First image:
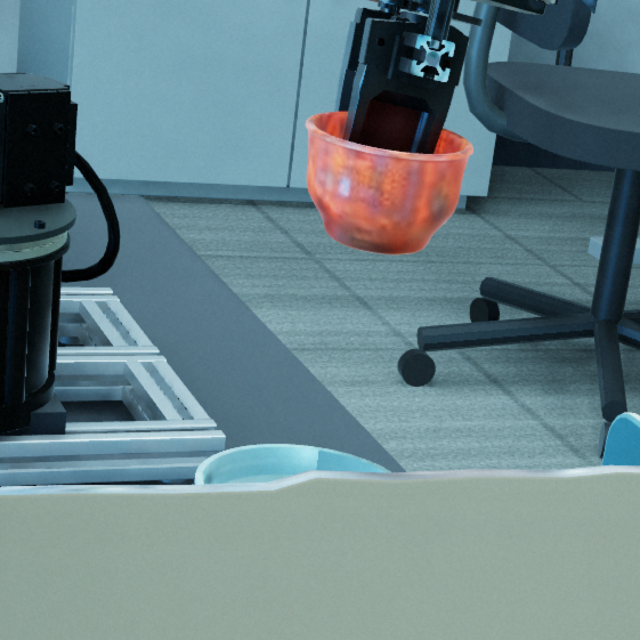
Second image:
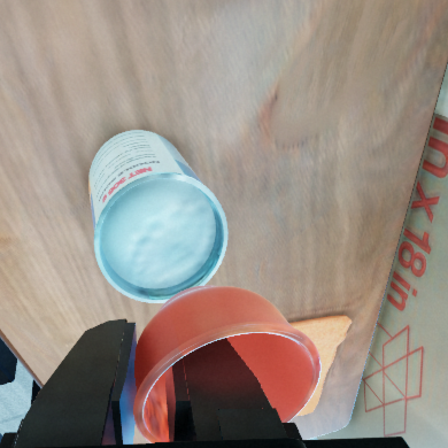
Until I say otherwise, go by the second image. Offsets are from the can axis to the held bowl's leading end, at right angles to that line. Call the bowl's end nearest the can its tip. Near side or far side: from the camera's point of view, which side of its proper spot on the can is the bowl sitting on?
Near side
